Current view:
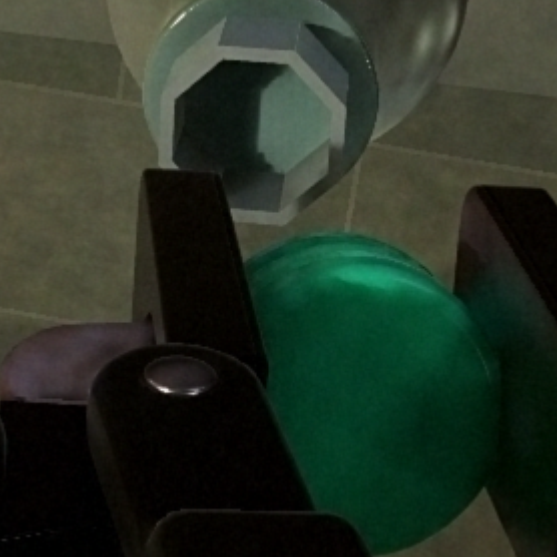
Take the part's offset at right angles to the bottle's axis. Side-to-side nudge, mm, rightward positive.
-10.3 mm
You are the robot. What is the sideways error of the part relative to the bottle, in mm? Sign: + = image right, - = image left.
+10.3 mm
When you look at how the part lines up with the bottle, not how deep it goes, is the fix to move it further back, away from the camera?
No
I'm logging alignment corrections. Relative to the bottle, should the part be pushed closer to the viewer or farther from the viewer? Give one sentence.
It should be pushed closer to the viewer.
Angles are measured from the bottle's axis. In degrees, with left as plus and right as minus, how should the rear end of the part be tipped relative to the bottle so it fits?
+11.3°
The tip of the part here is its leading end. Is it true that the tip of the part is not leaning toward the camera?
Yes
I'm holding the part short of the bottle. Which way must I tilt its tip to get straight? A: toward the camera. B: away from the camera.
A
